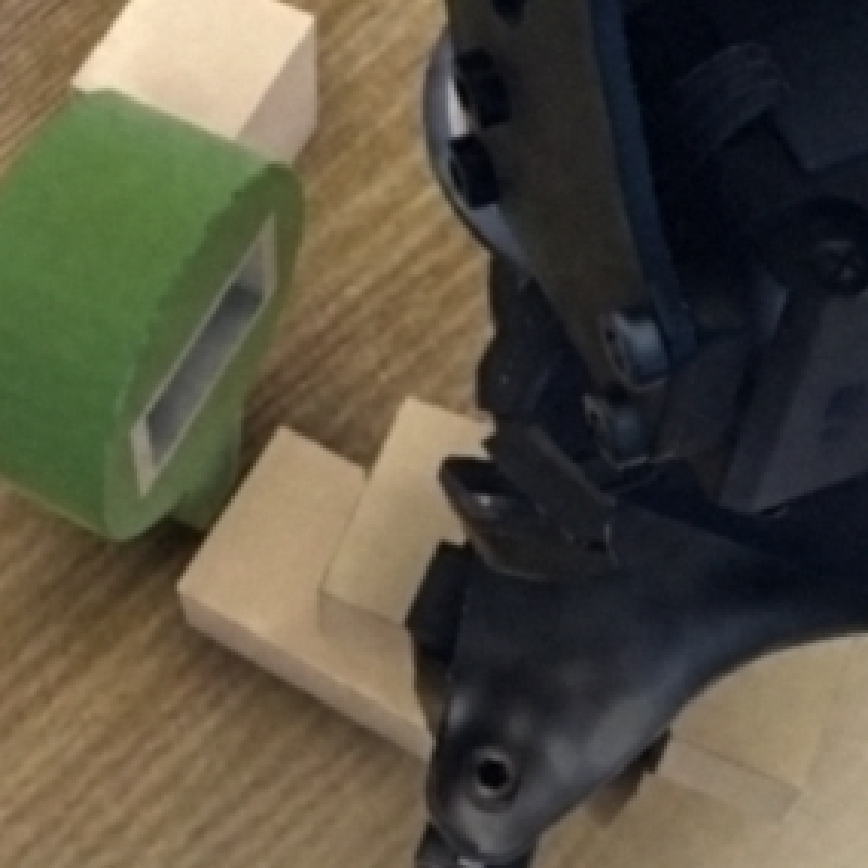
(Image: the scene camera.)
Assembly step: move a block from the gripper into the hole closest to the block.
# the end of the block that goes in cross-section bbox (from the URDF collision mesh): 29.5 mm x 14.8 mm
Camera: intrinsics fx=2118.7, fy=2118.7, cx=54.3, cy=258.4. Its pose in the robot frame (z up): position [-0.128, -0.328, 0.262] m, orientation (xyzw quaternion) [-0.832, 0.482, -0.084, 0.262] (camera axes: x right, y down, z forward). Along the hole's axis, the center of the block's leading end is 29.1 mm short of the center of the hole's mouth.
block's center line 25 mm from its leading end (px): (548, 587)
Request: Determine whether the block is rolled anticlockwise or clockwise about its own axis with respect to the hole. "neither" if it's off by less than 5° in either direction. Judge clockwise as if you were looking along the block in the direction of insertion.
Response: neither
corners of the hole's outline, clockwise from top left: (261, 237), (264, 298), (154, 472), (145, 417)
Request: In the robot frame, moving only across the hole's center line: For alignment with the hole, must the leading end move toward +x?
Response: yes
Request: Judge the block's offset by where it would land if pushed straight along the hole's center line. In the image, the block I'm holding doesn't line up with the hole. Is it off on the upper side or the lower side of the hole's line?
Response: lower
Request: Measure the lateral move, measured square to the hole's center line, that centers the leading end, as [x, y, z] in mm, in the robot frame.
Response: [11.3, 0.0, -1.0]
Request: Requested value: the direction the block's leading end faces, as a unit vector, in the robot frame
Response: [-0.09, 1.00, 0.00]
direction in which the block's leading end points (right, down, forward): [-0.89, -0.33, 0.32]
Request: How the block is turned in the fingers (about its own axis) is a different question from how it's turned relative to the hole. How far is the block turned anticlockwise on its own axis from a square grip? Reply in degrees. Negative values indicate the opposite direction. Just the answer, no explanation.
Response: +1
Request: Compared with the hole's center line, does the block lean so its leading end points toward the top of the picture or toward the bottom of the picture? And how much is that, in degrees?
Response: 5° down
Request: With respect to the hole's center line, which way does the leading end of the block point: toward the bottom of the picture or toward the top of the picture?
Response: down
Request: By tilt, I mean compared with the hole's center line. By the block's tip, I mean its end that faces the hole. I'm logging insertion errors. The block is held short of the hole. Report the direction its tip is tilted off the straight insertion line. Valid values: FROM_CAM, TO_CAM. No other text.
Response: TO_CAM
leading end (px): (361, 513)
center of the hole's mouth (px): (207, 355)
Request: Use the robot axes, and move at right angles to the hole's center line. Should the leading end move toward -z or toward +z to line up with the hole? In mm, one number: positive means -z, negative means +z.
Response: +1
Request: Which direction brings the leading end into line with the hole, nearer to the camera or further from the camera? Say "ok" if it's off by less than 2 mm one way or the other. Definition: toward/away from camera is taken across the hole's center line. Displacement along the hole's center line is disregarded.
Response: further
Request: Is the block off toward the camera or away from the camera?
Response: toward the camera
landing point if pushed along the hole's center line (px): (165, 417)
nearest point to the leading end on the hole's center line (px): (401, 447)
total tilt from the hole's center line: 5°
